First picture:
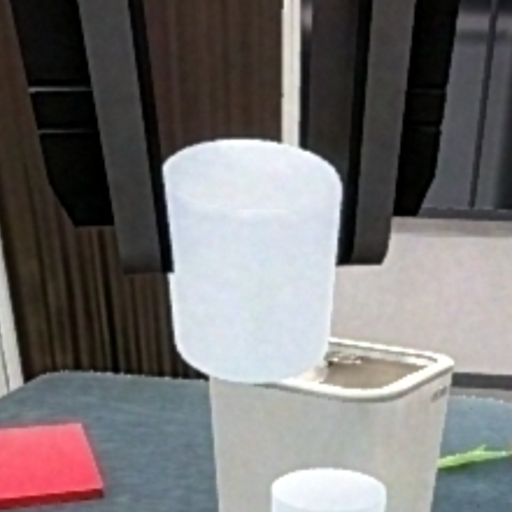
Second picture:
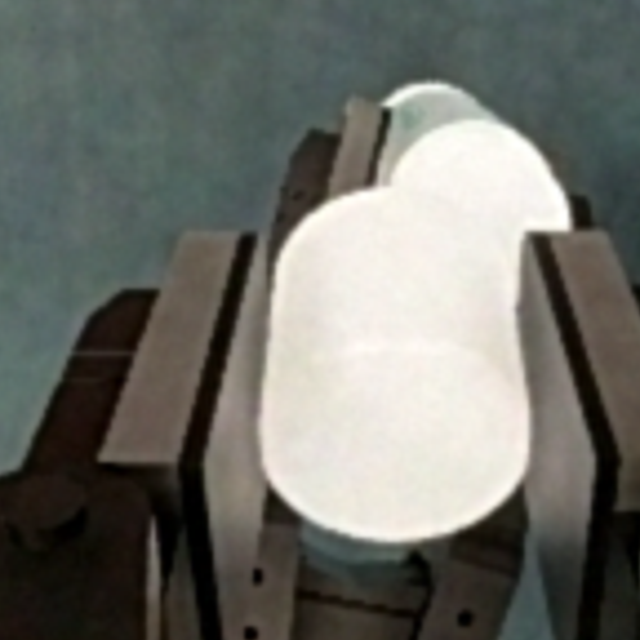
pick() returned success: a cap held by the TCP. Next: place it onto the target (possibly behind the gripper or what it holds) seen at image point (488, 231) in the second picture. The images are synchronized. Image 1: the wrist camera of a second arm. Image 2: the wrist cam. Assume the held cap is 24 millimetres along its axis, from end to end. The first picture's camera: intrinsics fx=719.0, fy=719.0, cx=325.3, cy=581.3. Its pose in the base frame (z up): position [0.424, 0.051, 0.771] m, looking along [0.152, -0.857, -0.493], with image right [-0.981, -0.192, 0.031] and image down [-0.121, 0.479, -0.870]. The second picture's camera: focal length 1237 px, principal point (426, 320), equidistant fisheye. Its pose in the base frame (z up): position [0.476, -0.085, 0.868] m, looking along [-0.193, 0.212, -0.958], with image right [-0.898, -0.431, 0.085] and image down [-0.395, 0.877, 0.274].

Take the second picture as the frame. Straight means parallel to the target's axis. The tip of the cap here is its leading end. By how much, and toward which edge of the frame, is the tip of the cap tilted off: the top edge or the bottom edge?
21° toward the top edge
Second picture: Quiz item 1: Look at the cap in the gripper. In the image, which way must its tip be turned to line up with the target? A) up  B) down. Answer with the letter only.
B
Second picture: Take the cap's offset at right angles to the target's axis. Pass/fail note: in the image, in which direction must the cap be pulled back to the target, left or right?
Right
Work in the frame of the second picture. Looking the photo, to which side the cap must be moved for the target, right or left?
Right
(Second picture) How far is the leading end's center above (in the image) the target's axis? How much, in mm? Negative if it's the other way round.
-0.2
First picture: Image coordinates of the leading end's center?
(252, 338)
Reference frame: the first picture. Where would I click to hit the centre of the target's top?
(329, 487)
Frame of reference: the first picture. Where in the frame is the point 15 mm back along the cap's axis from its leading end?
(252, 241)
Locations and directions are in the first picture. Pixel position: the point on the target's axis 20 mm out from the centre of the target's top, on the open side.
(333, 373)
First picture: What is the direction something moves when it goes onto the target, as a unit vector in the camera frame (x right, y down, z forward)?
[-0.03, 0.87, 0.49]
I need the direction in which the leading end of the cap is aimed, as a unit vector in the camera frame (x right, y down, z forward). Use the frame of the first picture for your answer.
[-0.07, 0.63, 0.77]
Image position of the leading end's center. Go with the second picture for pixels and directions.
(392, 287)
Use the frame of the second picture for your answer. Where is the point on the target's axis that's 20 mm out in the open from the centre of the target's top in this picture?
(513, 270)
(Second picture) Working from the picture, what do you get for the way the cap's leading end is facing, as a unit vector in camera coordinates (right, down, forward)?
[-0.03, -0.60, 0.80]
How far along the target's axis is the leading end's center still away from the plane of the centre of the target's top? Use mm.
25.7 mm
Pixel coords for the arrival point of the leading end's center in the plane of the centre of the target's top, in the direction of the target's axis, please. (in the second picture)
(379, 234)
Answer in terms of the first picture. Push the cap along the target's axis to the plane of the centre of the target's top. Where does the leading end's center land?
(255, 493)
